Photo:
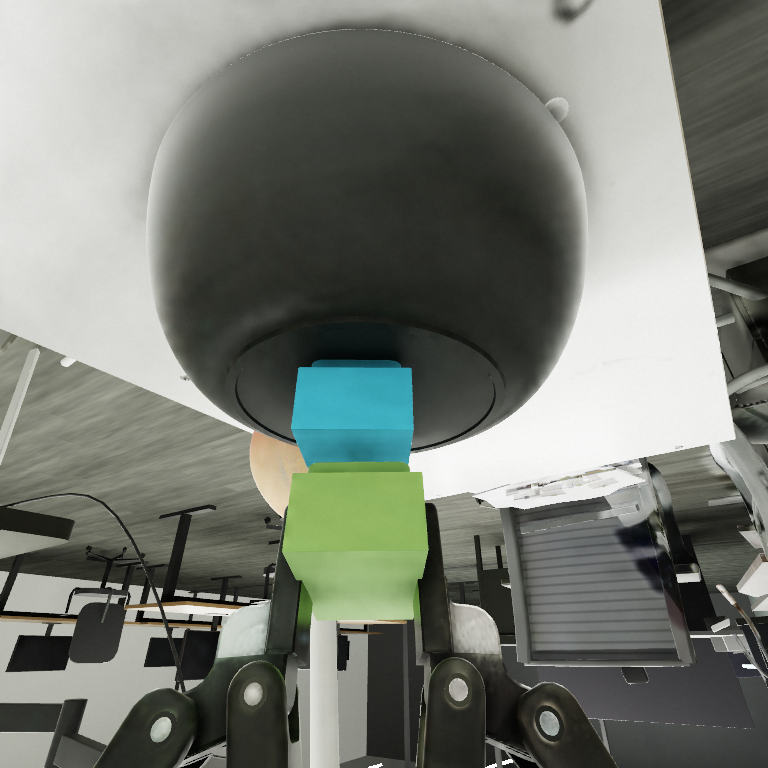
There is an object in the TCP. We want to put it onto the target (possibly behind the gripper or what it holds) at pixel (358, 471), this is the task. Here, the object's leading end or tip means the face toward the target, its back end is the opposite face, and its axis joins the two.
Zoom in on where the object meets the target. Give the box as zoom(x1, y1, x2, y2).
zoom(180, 400, 430, 650)
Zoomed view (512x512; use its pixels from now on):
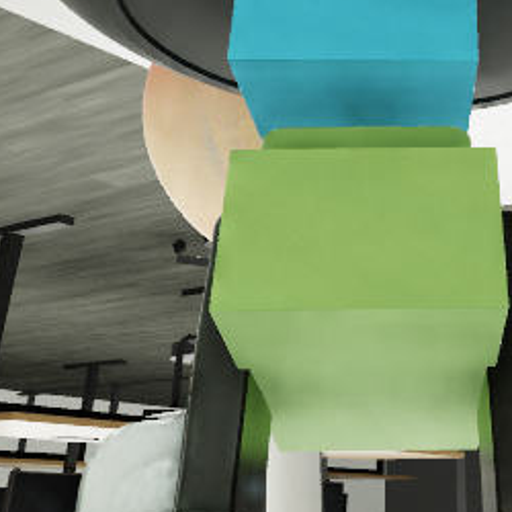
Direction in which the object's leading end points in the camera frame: [-0.01, -0.77, 0.64]
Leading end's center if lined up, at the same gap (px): [362, 225]
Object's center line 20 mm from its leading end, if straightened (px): [369, 369]
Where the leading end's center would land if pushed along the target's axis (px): [376, 145]
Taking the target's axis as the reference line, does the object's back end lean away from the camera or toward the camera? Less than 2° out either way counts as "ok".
Toward
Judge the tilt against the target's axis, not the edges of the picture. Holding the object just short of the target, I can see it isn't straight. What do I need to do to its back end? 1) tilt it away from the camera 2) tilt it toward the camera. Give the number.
1
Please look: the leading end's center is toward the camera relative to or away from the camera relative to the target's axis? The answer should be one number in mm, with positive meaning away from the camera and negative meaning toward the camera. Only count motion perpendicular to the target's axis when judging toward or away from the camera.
-0.6
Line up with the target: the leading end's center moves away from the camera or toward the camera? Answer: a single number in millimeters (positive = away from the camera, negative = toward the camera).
0.6
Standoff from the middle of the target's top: 12.3 mm
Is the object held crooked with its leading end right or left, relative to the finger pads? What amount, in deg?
0°
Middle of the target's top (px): [365, 146]
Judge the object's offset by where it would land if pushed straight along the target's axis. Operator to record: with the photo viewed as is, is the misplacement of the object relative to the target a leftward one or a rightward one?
Rightward
